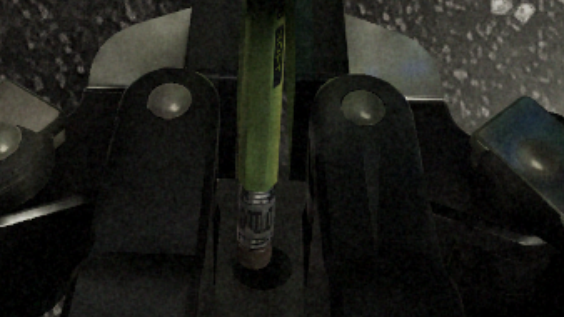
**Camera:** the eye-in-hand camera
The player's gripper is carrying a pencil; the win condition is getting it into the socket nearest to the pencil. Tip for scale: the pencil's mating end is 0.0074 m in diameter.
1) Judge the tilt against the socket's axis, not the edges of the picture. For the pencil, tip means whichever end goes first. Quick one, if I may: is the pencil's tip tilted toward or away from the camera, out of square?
Away
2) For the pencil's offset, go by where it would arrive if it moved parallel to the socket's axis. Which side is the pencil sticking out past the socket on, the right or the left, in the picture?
left
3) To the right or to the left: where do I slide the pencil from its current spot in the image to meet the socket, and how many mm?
To the right, 1.7 mm
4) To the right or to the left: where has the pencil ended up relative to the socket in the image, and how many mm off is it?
To the left, 1.7 mm
